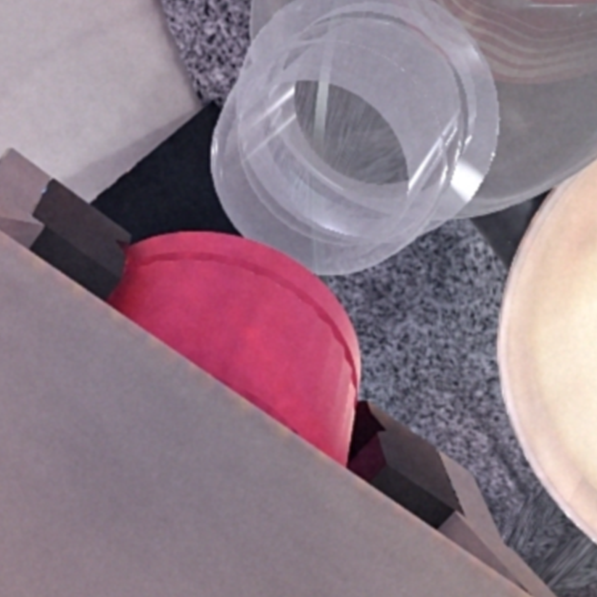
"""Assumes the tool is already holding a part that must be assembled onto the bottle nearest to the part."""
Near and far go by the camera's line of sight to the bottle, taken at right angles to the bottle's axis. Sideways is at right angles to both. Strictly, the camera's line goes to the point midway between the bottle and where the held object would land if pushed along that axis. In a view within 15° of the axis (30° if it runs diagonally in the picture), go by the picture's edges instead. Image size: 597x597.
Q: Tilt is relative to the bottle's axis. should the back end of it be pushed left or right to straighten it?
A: left
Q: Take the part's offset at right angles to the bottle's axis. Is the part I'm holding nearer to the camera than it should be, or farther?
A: It's farther than it should be.
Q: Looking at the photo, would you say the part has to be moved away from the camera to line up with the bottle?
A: No
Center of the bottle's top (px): [313, 175]
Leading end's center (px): [211, 360]
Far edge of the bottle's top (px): [253, 249]
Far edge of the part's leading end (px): [142, 446]
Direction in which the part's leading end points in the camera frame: [0.20, -0.60, 0.77]
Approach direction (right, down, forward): [0.43, -0.52, 0.74]
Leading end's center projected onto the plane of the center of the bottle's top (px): [282, 271]
